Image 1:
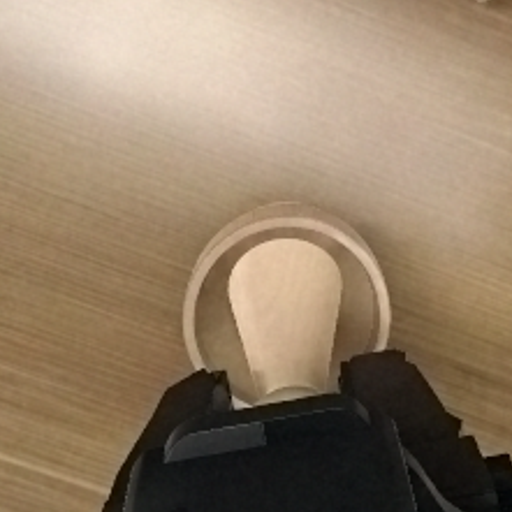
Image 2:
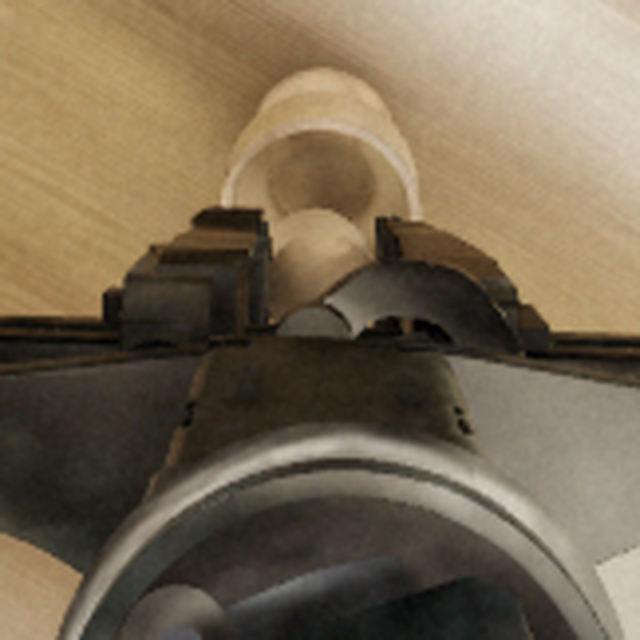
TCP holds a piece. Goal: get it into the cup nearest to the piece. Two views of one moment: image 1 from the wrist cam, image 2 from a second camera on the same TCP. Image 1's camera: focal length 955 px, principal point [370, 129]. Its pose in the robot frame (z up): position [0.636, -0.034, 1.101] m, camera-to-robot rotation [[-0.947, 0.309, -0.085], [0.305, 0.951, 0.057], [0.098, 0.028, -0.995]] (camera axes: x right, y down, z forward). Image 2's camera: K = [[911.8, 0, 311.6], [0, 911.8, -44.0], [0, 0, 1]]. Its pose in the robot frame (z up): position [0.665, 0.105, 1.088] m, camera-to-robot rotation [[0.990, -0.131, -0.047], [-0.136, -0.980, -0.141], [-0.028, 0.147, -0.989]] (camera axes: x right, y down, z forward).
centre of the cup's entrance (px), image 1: [287, 319]
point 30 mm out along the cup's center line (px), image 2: [317, 278]
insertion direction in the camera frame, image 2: [0.03, -0.15, 0.99]
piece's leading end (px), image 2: [315, 264]
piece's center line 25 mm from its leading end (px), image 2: [318, 275]
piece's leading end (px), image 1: [285, 286]
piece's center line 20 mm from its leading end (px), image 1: [288, 341]
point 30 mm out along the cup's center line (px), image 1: [289, 353]
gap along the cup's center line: 7 mm
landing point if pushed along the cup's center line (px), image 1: [285, 280]
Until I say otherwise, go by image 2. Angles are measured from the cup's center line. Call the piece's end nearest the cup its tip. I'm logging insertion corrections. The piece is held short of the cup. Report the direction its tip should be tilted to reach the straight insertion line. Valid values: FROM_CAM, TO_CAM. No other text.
TO_CAM
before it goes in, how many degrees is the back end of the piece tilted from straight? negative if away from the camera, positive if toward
+23°
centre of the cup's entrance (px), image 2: [320, 215]
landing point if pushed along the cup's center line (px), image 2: [316, 250]
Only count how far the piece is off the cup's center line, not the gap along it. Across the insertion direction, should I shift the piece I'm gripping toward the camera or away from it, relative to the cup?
I should shift it toward the camera.
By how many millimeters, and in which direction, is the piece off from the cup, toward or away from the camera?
9 mm away from the camera
